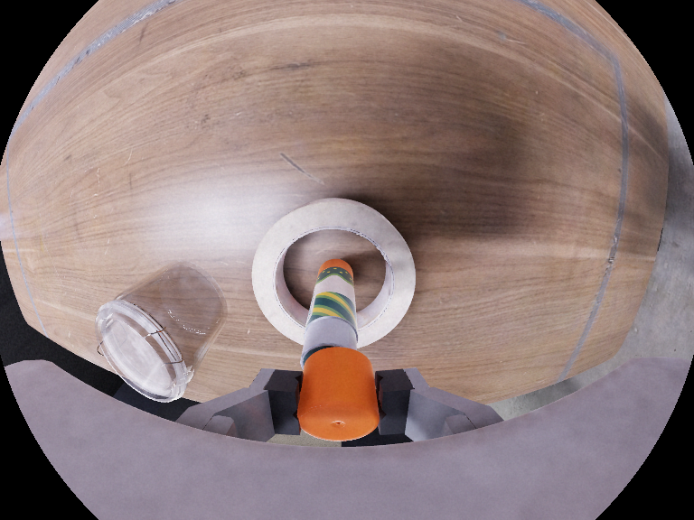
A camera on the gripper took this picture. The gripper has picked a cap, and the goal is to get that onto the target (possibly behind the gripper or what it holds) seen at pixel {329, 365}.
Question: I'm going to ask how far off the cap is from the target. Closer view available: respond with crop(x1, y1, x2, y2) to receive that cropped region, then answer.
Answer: crop(260, 290, 420, 450)
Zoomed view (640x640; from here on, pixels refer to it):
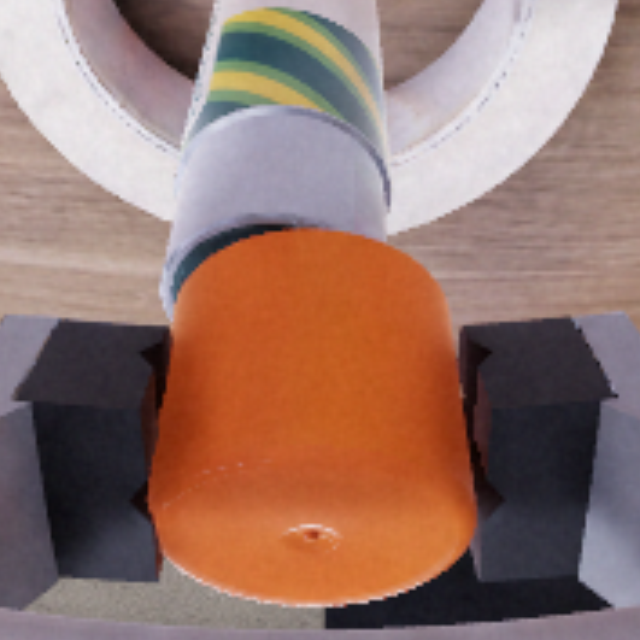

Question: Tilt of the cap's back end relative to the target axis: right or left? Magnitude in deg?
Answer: 1° right

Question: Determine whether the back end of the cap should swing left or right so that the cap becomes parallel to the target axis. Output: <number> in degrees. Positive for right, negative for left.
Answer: -1

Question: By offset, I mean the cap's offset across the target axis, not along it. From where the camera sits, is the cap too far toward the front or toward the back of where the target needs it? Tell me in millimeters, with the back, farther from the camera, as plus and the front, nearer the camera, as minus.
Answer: -4.7 mm

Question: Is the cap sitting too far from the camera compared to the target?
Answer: No

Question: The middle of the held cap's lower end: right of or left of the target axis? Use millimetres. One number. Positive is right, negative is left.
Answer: 3.8

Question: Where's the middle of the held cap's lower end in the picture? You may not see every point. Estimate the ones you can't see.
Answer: [311, 328]

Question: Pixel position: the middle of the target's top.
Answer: [275, 302]

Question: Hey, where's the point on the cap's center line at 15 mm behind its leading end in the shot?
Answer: [311, 452]

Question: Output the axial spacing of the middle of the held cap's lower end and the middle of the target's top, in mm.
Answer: 8.2

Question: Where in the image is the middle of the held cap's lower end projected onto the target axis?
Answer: [271, 358]
